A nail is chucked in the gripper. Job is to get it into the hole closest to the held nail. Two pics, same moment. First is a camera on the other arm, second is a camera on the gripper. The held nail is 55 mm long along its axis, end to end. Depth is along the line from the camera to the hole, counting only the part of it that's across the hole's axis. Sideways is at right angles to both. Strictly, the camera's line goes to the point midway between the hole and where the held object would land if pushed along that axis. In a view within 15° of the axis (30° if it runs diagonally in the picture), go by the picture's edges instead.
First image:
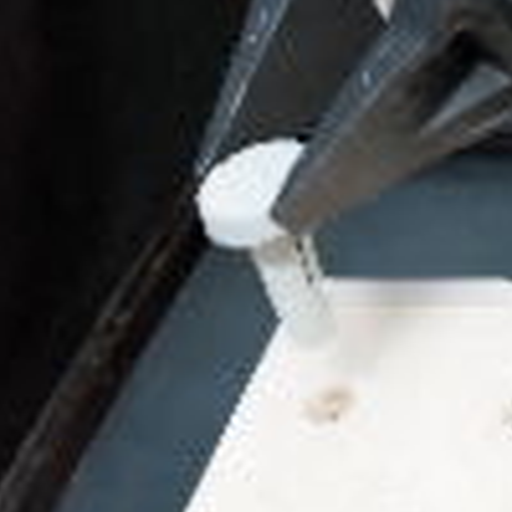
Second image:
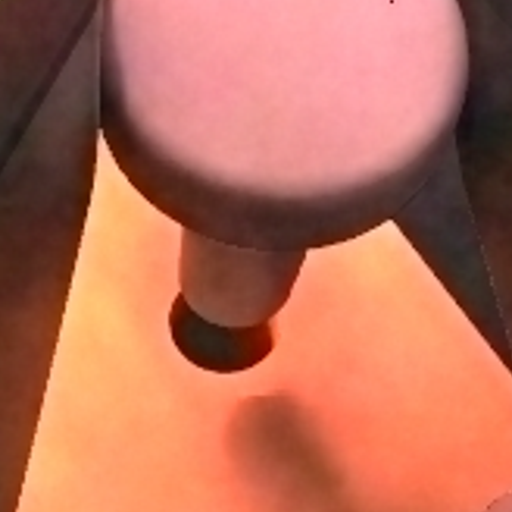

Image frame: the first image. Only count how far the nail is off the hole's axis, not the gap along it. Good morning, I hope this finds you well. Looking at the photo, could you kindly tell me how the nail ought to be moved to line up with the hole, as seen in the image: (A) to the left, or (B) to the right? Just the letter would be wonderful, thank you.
A
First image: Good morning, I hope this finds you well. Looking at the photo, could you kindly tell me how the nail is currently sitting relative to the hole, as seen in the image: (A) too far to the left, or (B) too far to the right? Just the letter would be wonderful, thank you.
B
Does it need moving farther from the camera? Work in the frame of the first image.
No.
